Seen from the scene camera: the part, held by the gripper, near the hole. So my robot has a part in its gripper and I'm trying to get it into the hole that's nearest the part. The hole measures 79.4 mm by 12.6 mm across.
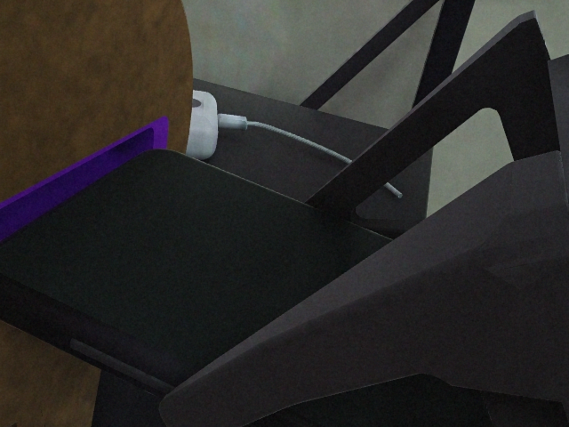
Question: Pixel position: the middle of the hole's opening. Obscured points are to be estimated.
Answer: x=70, y=193
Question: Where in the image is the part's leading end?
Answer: x=73, y=204
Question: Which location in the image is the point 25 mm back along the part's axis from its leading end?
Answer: x=163, y=243
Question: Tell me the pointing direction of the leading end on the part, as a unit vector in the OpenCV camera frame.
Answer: [-0.91, -0.38, 0.16]
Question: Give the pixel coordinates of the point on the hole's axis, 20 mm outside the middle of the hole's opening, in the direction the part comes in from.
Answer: x=140, y=218
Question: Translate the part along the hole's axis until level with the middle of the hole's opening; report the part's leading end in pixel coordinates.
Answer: x=62, y=200
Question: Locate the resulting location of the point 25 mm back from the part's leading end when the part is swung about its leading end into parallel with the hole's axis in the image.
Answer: x=164, y=237
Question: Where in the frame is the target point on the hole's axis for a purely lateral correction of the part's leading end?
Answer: x=81, y=197
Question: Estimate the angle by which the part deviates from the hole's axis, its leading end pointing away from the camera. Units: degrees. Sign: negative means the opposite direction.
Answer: -4
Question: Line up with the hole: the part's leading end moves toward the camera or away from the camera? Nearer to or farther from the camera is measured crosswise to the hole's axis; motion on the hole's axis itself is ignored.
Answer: Away
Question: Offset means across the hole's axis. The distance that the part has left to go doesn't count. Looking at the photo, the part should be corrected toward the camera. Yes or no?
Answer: No
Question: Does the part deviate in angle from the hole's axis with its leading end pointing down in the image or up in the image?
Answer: Up
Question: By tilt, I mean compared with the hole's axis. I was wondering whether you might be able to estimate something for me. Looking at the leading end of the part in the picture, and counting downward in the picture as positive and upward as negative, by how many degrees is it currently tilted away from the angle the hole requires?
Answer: -3°
